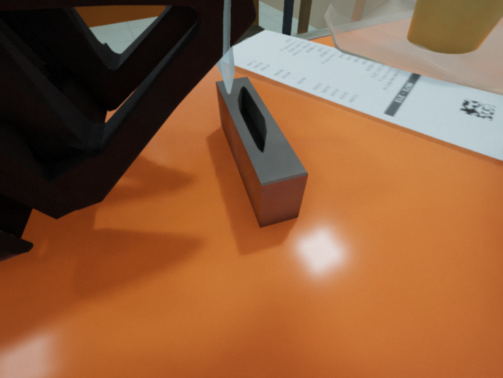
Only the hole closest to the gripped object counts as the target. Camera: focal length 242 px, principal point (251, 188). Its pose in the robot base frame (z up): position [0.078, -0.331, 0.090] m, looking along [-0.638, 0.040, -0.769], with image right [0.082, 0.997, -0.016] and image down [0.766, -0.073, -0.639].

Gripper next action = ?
Tilt the gripped object's rear end 3° to the left, pivoting on its lower end. Move the gripped object 11 mm to the right and 1 mm nearer to the camera. Then guide it straight in.
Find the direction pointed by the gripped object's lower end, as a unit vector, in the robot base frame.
[-0.01, -0.05, -1.00]
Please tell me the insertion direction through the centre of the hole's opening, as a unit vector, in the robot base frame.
[0.00, 0.00, -1.00]
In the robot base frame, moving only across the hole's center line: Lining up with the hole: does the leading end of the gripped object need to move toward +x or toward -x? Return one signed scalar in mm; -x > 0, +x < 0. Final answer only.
-1
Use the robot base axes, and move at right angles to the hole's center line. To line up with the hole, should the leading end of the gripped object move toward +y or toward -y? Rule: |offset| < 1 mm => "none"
+y
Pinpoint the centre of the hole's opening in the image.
(251, 114)
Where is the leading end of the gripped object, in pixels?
(220, 62)
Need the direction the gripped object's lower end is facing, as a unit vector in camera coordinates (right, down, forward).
[-0.03, 0.63, 0.77]
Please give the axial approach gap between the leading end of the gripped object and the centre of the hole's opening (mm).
22 mm
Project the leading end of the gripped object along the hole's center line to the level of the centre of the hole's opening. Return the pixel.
(226, 114)
